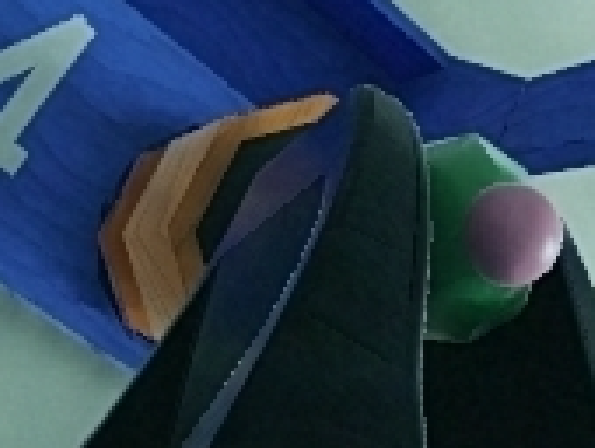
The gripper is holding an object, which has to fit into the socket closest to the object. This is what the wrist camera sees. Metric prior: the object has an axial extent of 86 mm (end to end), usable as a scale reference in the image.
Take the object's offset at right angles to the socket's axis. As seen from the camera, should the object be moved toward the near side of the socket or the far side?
far
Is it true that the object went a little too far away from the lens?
No
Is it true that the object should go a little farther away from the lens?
Yes
